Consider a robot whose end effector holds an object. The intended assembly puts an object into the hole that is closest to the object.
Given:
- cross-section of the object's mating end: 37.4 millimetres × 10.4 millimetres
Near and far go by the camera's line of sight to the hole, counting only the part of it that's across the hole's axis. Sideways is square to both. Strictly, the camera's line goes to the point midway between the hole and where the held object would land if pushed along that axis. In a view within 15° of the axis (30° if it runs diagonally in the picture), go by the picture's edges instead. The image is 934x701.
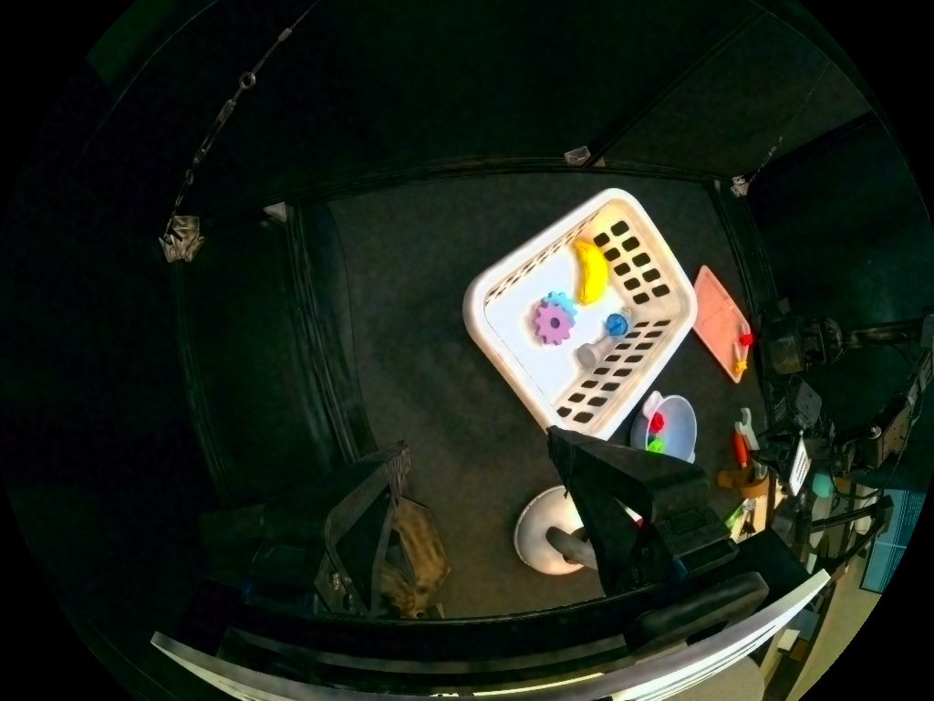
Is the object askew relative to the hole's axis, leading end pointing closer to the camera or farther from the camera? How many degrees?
farther, 13°
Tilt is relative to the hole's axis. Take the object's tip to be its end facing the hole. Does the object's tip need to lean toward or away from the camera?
It needs to lean toward the camera.
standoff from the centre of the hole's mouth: 0.0071 m
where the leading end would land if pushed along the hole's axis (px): (763, 477)
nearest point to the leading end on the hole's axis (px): (751, 472)
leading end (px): (763, 474)
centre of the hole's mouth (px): (751, 475)
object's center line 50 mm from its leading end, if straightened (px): (761, 452)
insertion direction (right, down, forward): [0.45, 0.89, 0.03]
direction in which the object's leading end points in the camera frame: [0.67, 0.74, 0.07]
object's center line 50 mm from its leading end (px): (757, 458)
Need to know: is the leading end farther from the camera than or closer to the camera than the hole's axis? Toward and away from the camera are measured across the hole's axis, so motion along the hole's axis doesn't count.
closer
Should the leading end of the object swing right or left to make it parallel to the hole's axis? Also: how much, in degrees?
left, 10°
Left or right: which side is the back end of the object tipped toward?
Left
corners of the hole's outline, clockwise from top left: (751, 467), (758, 468), (751, 482), (745, 482)
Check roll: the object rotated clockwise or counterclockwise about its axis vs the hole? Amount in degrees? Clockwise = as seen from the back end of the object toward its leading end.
clockwise, 7°
